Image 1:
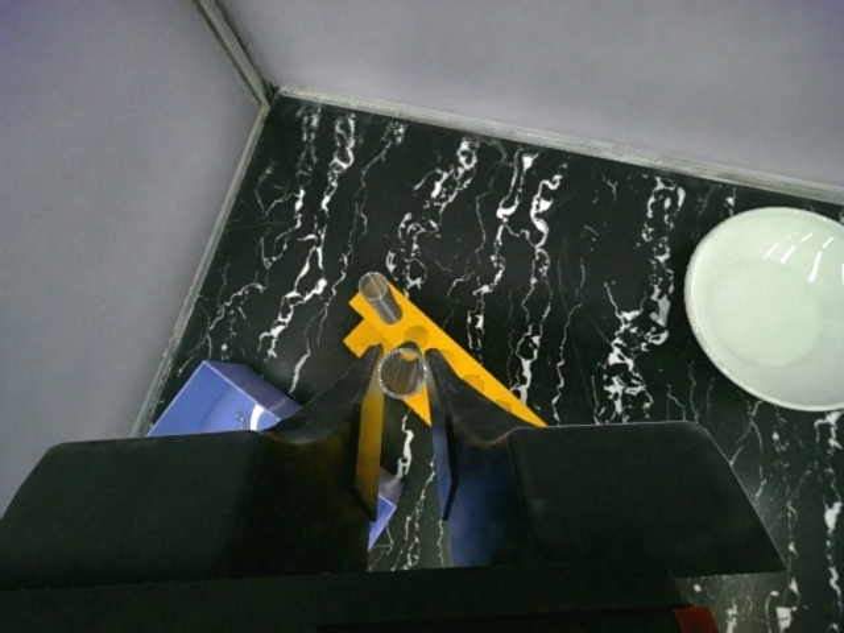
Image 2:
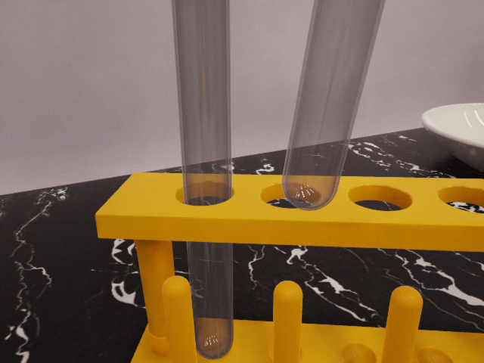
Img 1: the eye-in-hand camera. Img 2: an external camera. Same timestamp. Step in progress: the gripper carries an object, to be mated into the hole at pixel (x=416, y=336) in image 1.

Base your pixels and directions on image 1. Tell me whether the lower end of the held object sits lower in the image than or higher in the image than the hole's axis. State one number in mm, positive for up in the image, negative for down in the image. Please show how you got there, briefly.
Leading end at (409, 350), hole at (416, 336)
Gap along the axis ≈ 2.0 mm
Pushed straight in, it lands at (409, 351)
Its miss has a component of 14.8 px down in the image
Scale that way ≈ 1.13 px/mm
Offset = 14.8 / 1.13 = 13.1 mm
So: -13.1
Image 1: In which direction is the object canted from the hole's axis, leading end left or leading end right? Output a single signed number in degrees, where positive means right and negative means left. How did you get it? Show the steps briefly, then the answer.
Leading end at (409, 350)
50 mm back along its center line: (408, 354)
If it were straight, that would be at (404, 344)
The difference has a component of 4.3 px right
At about 1.37 px/mm, that's 4.3 / 1.37 = 3.1 mm
Its back end leans asin(3.1 / 50) = 4° that way, so its leading end points left
So: -4
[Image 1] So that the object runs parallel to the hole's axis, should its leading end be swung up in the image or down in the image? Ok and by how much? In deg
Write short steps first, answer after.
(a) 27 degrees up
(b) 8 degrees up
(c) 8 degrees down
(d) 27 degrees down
Leading end at (409, 350)
50 mm back along its center line: (408, 354)
If it were straight, that would be at (404, 344)
The difference has a component of 9.5 px down in the image
At about 1.37 px/mm, that's 9.5 / 1.37 = 6.9 mm
Its back end leans asin(6.9 / 50) = 8° that way, so its leading end points up in the image
So: c
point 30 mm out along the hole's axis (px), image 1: (414, 331)
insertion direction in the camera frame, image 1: [0.04, 0.19, 0.98]
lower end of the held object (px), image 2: (304, 206)
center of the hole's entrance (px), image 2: (290, 194)
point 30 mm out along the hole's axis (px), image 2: (292, 114)
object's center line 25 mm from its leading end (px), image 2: (319, 136)
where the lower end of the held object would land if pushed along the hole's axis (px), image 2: (304, 211)
